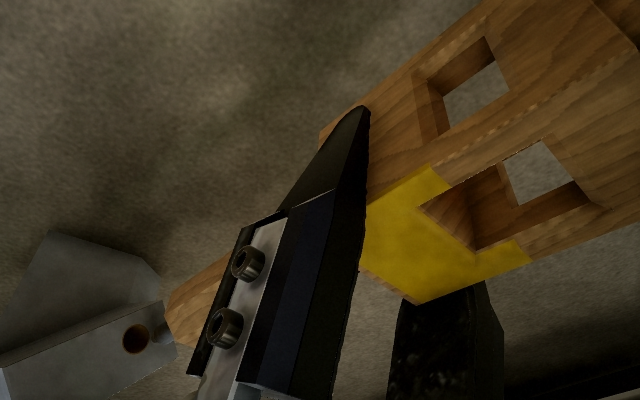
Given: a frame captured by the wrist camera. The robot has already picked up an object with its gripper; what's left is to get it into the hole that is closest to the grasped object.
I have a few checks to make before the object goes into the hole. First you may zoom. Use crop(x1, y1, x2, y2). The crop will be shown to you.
crop(100, 300, 200, 400)
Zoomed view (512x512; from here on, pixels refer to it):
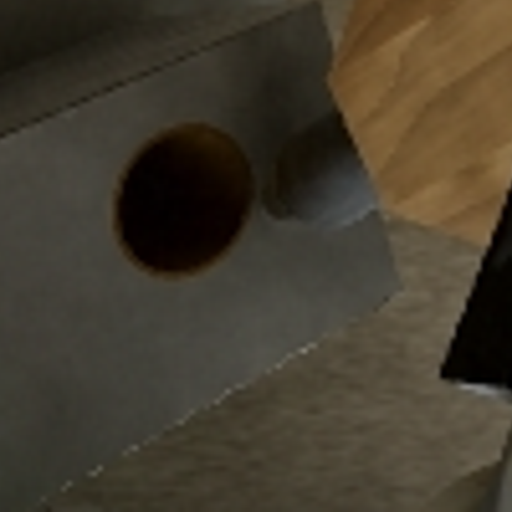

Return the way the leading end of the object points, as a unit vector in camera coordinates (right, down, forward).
[-0.69, 0.46, 0.56]

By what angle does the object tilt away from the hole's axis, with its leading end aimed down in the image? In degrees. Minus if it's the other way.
14

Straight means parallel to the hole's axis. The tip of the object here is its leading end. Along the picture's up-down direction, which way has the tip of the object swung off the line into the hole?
Downward

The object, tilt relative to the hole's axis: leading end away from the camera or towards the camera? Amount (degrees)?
Away, 7°

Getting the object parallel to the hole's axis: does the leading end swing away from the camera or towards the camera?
Towards

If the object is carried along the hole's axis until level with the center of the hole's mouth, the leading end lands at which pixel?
(271, 196)

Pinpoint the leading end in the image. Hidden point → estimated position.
(287, 196)

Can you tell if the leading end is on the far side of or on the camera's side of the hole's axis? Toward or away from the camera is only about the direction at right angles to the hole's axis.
Far side

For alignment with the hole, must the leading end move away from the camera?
No

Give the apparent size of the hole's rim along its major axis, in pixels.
147 px

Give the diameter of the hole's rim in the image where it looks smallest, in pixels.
123 px

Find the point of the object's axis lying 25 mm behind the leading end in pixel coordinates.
(451, 101)

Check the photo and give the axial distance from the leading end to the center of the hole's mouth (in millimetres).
2 mm

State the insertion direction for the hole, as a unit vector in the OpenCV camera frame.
[-0.79, 0.21, 0.58]

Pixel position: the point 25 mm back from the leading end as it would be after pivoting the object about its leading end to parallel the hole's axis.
(486, 192)

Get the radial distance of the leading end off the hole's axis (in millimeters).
7 mm
